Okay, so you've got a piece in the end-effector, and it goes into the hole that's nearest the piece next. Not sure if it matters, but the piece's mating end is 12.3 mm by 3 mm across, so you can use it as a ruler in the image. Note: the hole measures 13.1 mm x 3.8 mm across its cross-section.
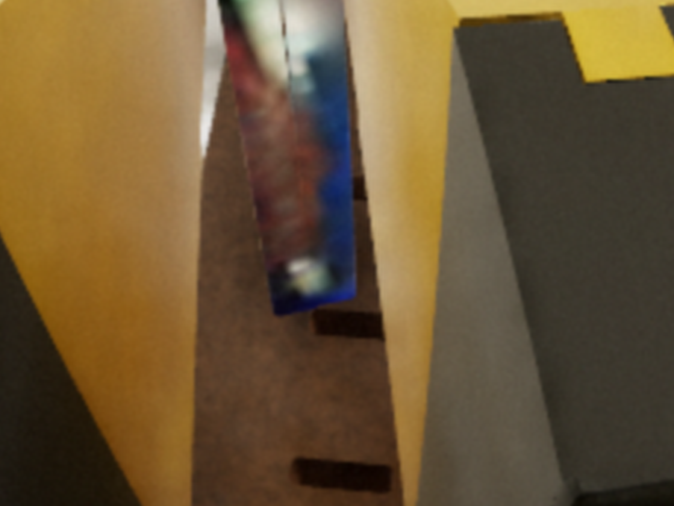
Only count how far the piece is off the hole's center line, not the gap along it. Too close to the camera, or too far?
Too far.
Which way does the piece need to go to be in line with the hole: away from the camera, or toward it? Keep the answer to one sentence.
It needs to go toward the camera.
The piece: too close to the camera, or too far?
Too far
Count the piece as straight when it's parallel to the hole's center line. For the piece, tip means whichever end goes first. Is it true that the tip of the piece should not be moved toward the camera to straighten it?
Yes
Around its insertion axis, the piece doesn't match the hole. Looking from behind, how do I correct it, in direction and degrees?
Clockwise by 19.0°
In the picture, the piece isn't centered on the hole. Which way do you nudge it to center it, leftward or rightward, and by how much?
Rightward, 5.6 mm
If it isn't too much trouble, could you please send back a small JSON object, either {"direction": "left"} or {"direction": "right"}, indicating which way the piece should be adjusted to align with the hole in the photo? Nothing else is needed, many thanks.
{"direction": "right"}
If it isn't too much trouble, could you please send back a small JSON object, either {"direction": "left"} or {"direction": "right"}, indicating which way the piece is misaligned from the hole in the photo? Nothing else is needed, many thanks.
{"direction": "left"}
